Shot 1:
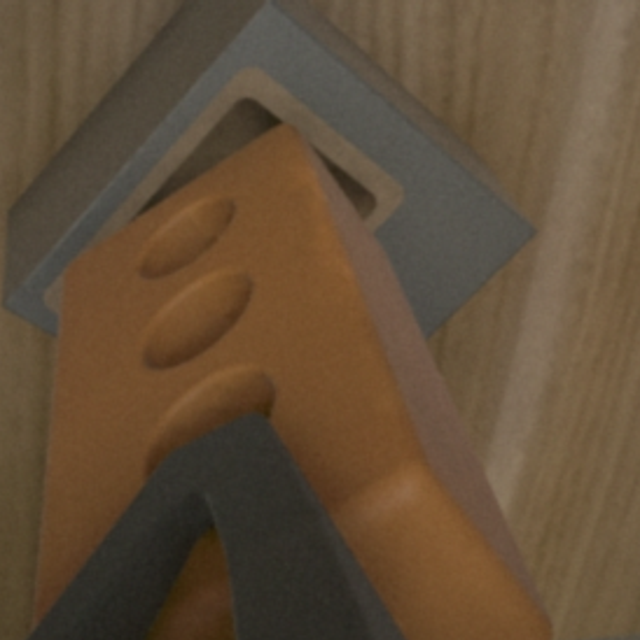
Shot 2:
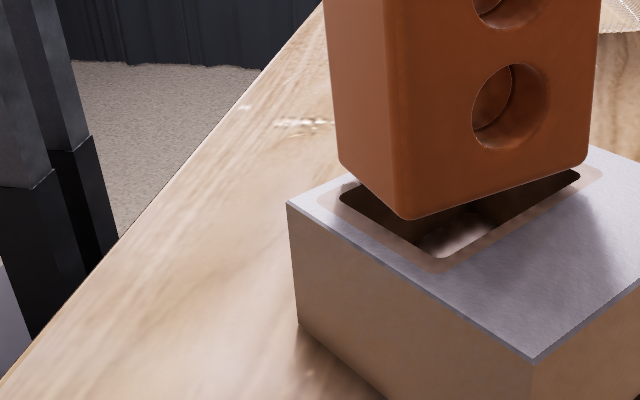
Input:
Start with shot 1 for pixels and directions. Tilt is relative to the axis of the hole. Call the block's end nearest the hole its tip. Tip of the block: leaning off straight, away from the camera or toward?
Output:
Away

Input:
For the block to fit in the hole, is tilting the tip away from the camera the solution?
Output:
No

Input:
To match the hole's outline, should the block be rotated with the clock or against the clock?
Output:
against

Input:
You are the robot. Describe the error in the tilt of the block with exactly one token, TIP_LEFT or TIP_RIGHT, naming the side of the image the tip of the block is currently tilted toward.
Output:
TIP_RIGHT
